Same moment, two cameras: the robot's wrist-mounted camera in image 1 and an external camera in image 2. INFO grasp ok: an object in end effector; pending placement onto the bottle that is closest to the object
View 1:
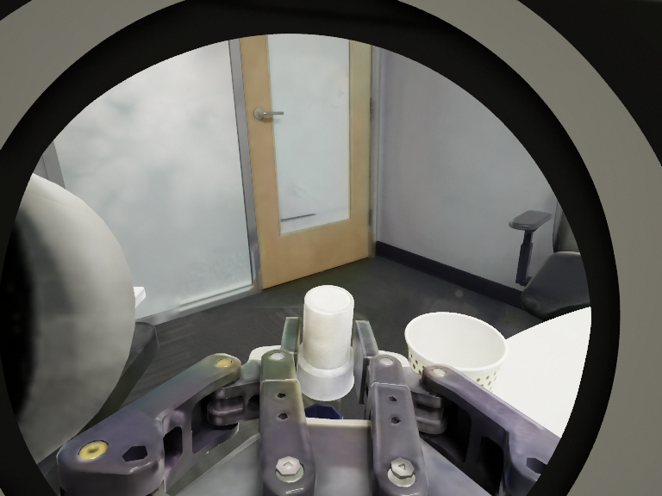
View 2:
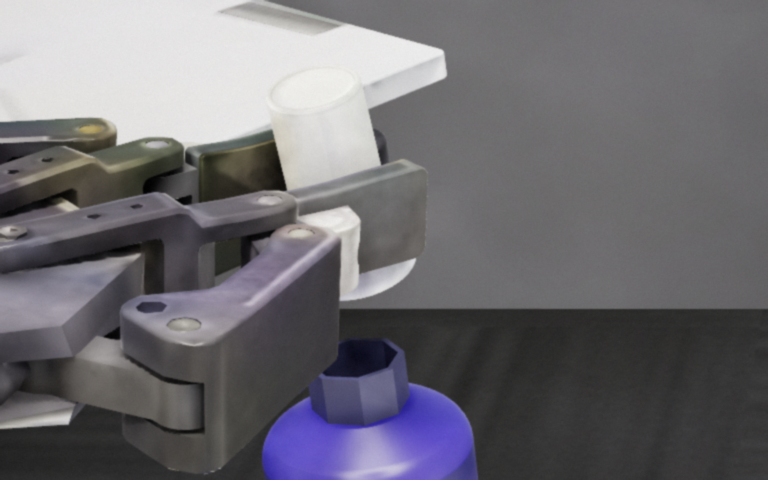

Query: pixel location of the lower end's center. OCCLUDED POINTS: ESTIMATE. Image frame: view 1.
[324, 377]
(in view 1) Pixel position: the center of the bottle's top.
[319, 419]
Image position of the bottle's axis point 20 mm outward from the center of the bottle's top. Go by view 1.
[318, 386]
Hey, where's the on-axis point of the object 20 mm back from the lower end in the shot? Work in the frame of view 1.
[326, 346]
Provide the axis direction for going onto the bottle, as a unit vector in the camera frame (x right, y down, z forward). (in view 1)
[0.02, 0.94, 0.33]
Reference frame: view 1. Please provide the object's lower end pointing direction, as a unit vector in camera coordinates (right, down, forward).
[-0.06, 0.88, 0.47]
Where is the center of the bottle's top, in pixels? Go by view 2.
[354, 358]
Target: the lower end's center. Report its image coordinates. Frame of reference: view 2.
[355, 265]
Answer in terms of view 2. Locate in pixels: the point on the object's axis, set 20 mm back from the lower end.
[338, 192]
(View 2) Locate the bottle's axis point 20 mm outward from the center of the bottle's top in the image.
[344, 281]
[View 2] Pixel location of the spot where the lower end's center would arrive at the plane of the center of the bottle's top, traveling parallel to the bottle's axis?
[367, 359]
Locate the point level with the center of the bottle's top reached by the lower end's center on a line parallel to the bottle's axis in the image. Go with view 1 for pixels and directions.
[325, 416]
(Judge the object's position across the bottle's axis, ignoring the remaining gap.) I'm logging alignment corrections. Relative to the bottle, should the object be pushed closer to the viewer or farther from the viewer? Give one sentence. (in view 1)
It should be pushed closer to the viewer.
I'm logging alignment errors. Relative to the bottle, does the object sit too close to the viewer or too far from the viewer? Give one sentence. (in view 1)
It sits too far from the viewer.
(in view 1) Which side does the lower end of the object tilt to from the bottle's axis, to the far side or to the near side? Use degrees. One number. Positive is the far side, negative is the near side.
9
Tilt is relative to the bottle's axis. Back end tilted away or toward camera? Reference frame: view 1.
toward
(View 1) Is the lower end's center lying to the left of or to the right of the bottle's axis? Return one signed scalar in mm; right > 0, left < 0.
2.9
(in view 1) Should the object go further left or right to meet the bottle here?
left
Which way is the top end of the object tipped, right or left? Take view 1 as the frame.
It's tipped right.
